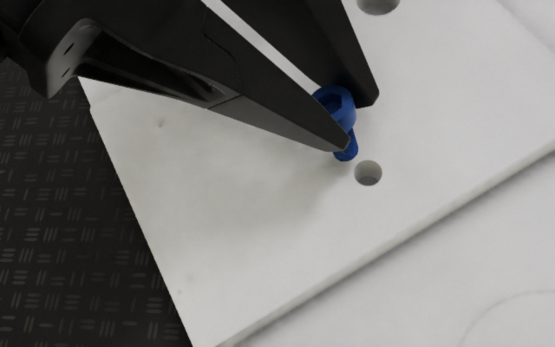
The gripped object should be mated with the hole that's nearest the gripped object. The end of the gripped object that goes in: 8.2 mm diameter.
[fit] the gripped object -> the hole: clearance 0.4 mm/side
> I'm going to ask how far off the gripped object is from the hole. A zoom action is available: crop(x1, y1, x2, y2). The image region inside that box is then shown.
crop(300, 100, 410, 210)
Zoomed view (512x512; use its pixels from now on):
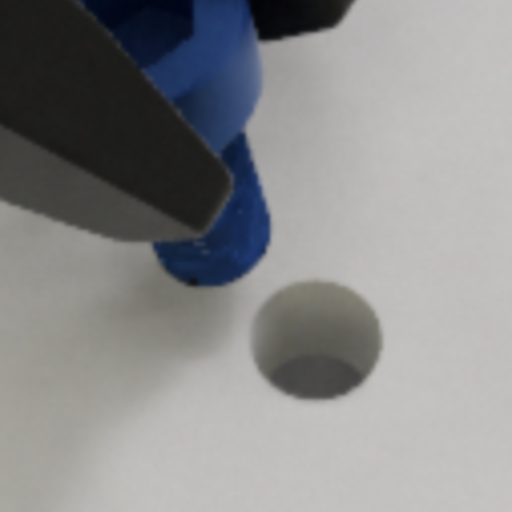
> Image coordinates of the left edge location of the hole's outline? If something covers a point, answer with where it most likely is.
[250, 342]
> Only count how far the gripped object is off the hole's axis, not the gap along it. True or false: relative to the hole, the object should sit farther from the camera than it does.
False
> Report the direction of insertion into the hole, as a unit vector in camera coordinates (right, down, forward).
[0.17, 0.38, 0.91]
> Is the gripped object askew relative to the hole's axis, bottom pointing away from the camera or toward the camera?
toward
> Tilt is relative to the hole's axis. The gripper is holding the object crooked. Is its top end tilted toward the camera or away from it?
away
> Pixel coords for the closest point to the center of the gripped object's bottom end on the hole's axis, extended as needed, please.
[315, 306]
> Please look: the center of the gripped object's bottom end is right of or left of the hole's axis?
left
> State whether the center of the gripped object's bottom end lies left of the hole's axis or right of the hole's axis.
left
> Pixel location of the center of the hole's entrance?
[315, 339]
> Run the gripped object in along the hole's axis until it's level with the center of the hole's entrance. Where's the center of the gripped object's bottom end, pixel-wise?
[217, 271]
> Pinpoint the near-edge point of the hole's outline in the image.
[319, 398]
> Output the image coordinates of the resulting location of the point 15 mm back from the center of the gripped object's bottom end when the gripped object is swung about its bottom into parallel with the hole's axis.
[203, 137]
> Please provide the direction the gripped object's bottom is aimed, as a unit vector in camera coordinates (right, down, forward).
[0.29, 0.43, 0.86]
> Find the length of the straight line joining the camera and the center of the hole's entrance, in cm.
15.8 cm
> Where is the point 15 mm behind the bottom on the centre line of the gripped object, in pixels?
[175, 127]
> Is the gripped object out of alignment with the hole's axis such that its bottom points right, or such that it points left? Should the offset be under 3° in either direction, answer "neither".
right
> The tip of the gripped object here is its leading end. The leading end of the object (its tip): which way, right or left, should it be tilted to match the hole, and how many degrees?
Left, 7°
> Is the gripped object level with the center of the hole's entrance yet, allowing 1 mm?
no
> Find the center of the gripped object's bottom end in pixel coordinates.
[213, 237]
